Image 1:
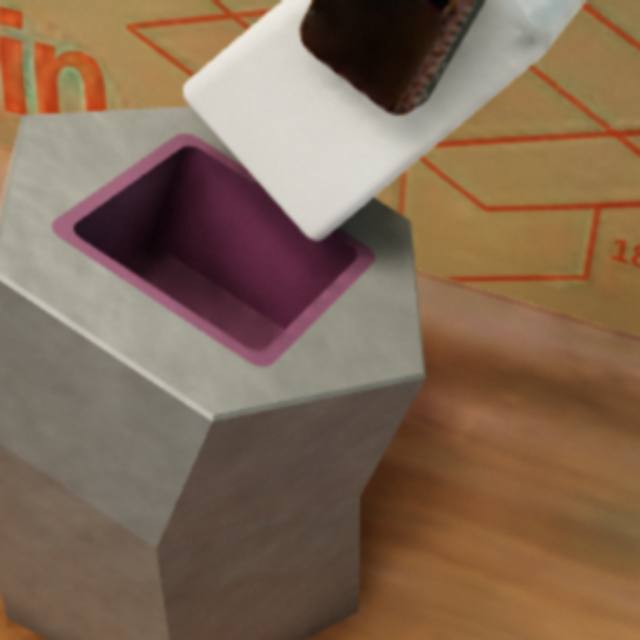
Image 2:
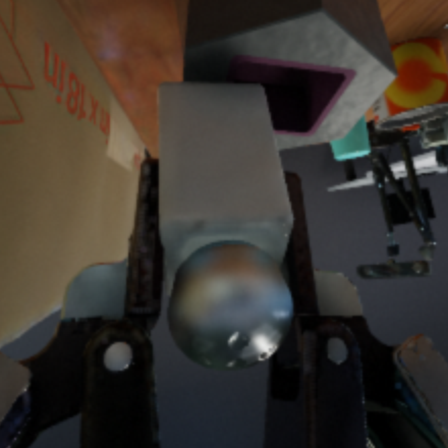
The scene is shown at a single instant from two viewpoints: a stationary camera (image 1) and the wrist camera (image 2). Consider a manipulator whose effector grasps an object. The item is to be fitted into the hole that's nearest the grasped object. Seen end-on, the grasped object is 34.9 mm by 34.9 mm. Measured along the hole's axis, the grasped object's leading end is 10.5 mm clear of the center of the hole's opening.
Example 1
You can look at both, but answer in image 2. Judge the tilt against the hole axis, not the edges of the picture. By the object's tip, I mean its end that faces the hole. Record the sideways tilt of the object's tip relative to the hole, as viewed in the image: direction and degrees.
Left, 7°
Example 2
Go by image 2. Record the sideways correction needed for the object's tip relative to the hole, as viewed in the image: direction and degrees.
Right, 7°
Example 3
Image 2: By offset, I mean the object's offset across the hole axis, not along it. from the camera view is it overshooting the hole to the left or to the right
to the left
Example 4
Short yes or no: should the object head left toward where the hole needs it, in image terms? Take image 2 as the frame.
No
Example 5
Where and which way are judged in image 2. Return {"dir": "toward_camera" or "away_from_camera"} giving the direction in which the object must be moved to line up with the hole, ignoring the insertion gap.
{"dir": "away_from_camera"}
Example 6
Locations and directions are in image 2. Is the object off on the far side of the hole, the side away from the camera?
No
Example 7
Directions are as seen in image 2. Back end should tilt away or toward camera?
away
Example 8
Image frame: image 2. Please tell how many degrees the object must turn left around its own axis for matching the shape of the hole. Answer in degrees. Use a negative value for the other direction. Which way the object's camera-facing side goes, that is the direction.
-4
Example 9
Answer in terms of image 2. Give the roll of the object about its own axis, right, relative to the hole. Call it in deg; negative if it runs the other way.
-4
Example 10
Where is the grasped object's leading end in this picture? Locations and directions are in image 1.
(291, 125)
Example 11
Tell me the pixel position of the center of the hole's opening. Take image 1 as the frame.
(222, 242)
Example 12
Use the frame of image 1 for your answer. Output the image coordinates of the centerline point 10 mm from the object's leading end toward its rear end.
(326, 97)
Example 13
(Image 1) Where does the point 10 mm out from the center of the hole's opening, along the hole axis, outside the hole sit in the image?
(239, 197)
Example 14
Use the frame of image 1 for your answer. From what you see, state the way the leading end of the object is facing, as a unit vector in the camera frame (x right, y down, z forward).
[-0.67, 0.40, 0.63]
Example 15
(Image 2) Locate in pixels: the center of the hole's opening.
(278, 102)
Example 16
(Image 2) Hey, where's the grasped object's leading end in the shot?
(210, 126)
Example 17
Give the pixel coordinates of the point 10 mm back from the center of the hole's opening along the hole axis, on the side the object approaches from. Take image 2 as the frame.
(280, 124)
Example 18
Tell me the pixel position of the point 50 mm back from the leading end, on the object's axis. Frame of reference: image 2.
(222, 237)
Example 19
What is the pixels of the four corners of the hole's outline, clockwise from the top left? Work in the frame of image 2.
(239, 60), (348, 74), (308, 133), (222, 125)
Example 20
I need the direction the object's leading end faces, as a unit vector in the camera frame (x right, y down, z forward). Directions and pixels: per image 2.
[-0.12, -0.63, 0.77]
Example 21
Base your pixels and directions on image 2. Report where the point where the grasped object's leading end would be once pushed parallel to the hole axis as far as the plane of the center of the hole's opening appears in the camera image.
(210, 102)
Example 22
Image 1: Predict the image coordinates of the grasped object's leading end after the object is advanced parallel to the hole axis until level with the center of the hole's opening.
(272, 170)
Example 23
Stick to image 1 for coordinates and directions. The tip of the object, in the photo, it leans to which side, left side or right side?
left
